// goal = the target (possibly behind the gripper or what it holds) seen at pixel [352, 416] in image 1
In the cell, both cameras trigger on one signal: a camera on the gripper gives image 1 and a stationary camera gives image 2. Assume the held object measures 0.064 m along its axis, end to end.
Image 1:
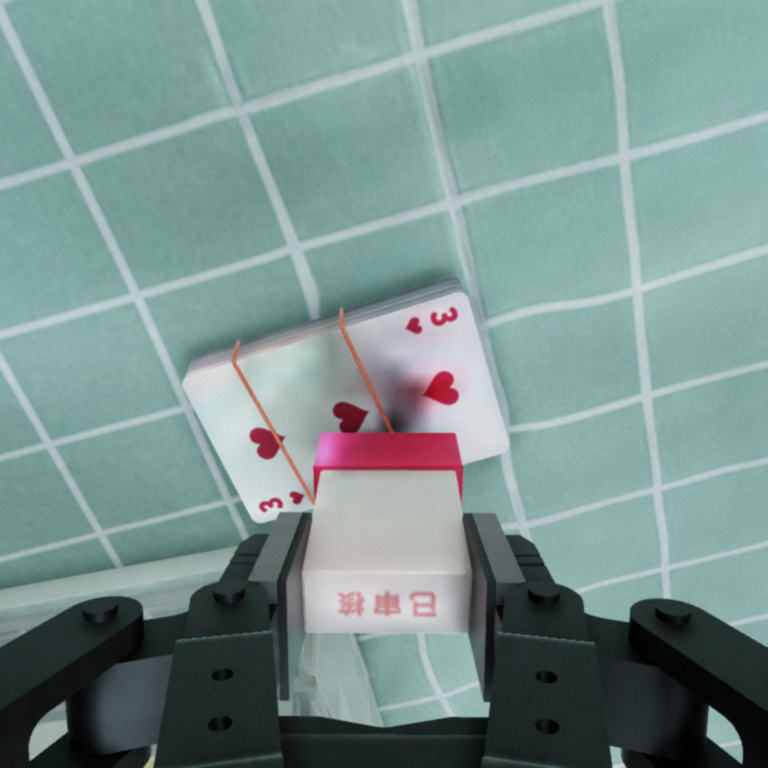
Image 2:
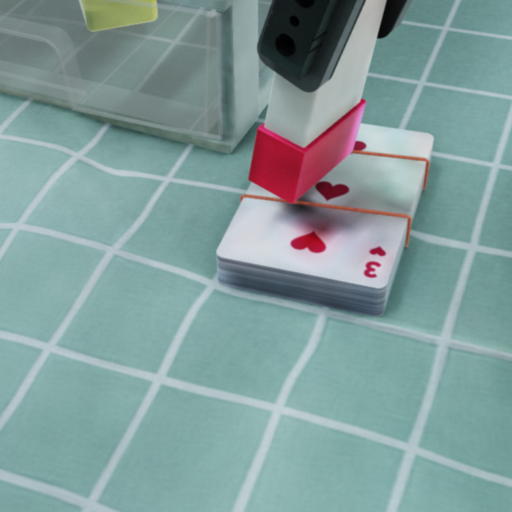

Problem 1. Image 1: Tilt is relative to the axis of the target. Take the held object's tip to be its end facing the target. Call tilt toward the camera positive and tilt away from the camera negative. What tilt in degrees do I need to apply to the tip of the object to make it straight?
+8°
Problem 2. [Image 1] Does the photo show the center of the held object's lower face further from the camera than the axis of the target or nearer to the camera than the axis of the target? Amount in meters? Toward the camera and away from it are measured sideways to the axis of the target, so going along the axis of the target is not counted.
further, 0.0065 m
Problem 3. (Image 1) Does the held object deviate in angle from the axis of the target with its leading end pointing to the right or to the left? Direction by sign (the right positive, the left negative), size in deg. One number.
+3
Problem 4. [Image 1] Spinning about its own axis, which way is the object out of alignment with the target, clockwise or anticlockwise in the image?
It's out clockwise.
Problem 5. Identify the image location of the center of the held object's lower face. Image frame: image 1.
x=388, y=460
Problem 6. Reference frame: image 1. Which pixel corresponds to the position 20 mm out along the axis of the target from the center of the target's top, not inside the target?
x=353, y=454
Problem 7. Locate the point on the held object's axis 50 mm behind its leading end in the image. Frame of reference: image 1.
x=387, y=563
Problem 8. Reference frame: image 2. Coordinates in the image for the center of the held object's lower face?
x=301, y=165
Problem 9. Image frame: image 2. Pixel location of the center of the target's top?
x=330, y=191
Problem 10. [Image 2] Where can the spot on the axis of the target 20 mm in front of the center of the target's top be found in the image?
x=333, y=143
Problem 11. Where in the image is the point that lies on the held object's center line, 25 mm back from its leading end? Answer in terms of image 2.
x=315, y=103
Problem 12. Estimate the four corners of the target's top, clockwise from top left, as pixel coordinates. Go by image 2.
x=283, y=111, x=437, y=134, x=389, y=291, x=211, y=255
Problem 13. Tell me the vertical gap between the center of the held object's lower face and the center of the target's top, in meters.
0.0147 m
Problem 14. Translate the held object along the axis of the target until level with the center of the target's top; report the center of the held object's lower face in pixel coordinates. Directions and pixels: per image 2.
x=300, y=200
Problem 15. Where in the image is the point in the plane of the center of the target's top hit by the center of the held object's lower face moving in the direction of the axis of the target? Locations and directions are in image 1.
x=385, y=432
